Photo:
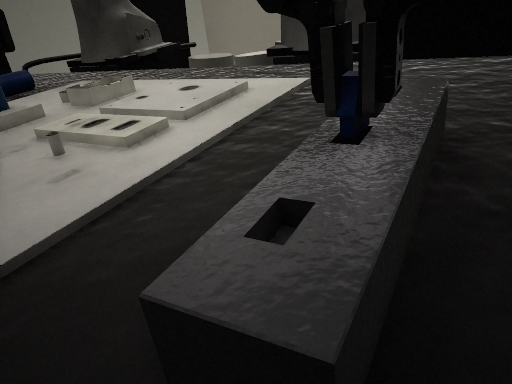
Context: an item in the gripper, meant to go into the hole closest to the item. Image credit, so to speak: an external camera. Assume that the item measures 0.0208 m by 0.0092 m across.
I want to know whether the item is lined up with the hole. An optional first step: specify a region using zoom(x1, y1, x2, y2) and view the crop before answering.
zoom(300, 60, 420, 180)
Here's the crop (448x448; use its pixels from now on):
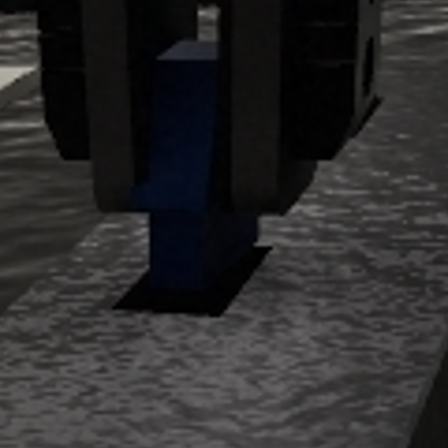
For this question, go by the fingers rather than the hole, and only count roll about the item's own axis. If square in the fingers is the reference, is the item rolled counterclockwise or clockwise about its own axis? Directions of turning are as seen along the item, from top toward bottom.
Clockwise
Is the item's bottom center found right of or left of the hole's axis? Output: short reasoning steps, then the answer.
Bottom at [206, 262], hole at [194, 277]
Gap along the axis ≈ 0.6 mm
Pushed straight in, it lands at [206, 267]
Its miss has a component of 11.9 px right
Scale that way ≈ 8.52 px/mm
Offset = 11.9 / 8.52 = 1.4 mm
=> Right
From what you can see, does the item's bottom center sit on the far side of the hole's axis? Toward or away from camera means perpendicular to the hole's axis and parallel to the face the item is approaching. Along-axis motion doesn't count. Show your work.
Bottom at [206, 262], hole at [194, 277]
Gap along the axis ≈ 0.6 mm
Pushed straight in, it lands at [206, 267]
Its miss has a component of 9.4 px away from the camera
Scale that way ≈ 2.79 px/mm
Offset = 9.4 / 2.79 = 3.4 mm
=> Yes
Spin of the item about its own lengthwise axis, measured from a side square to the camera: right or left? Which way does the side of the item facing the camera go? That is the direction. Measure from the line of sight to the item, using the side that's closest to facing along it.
Left
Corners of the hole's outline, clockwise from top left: [172, 242], [273, 246], [220, 317], [109, 310]
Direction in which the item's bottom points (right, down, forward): [0.14, 0.88, 0.46]
